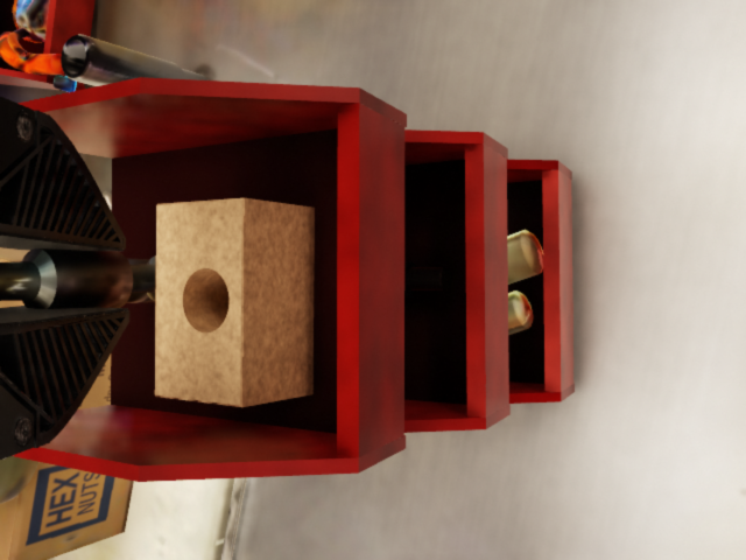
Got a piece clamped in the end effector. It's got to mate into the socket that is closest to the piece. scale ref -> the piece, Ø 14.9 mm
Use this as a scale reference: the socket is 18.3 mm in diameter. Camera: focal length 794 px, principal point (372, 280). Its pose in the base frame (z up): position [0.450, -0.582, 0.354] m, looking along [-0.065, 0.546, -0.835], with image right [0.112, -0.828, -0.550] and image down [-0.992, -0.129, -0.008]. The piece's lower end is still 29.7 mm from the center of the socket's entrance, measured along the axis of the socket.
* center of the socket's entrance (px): (205, 300)
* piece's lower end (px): (113, 279)
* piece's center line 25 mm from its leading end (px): (23, 281)
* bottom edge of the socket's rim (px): (205, 333)
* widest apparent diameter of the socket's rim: 65 px
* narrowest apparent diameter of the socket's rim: 46 px
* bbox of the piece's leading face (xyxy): [94, 250, 133, 309]
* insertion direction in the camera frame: [0.55, 0.01, 0.84]
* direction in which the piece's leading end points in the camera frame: [0.54, -0.01, 0.84]
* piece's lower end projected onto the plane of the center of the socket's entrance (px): (198, 280)
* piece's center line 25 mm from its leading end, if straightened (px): (23, 279)

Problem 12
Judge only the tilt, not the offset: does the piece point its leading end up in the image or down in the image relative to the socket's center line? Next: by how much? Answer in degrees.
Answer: up, 1°

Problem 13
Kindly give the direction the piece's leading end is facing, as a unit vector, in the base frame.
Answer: [0.02, 0.01, -1.00]

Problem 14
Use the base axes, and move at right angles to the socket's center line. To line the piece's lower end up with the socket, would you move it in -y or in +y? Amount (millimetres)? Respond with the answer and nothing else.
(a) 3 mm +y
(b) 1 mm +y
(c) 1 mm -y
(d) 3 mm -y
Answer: d

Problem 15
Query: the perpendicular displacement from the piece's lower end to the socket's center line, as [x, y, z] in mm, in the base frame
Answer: [-5.2, -3.4, 0.0]

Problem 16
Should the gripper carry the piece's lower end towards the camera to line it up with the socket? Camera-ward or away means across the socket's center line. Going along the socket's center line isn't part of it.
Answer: yes

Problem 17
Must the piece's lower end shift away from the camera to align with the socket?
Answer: no
